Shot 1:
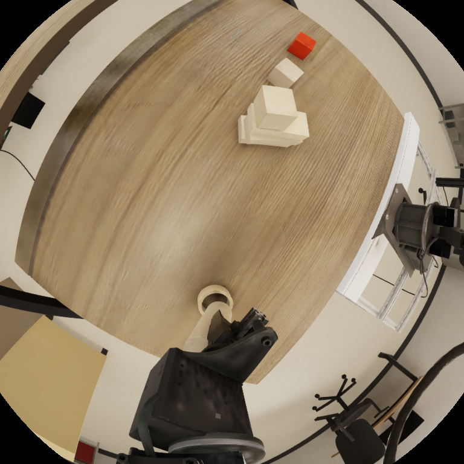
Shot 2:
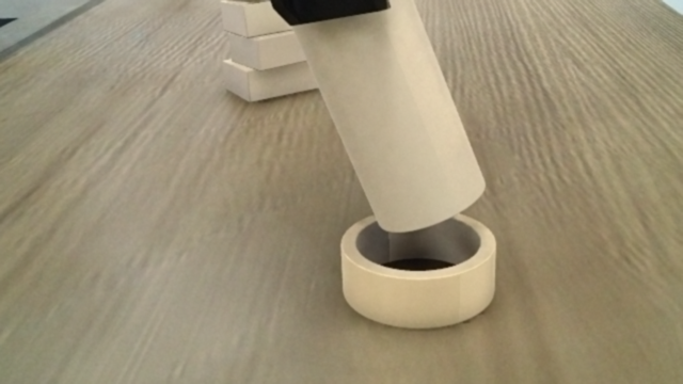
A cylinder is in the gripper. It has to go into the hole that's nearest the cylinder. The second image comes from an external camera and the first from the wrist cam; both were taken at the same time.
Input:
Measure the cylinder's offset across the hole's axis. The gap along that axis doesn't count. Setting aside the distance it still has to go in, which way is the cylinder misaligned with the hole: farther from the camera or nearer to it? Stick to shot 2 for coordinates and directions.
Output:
Nearer

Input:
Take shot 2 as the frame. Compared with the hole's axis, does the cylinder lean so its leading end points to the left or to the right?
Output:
Right

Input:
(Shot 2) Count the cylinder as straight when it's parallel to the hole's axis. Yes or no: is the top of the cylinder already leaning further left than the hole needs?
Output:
yes

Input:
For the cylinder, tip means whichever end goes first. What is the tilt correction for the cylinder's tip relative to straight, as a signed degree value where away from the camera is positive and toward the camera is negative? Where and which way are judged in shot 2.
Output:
+3°

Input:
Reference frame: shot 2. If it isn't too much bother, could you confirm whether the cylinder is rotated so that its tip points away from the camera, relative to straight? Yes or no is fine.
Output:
No

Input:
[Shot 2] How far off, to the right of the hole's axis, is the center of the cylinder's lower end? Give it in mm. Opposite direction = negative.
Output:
3.7

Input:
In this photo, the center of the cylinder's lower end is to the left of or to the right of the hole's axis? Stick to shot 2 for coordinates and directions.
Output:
Right
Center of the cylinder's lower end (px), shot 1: [219, 313]
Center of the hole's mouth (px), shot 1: [215, 305]
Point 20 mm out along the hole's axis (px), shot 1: [218, 314]
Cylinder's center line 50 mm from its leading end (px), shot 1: [211, 331]
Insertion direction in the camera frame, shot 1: [-0.21, -0.16, 0.96]
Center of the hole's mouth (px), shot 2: [417, 239]
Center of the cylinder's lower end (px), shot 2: [431, 203]
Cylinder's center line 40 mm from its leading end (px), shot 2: [371, 60]
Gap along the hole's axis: 11.6 mm
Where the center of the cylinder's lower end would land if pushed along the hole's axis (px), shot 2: [431, 243]
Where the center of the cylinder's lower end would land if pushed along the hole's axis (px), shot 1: [217, 308]
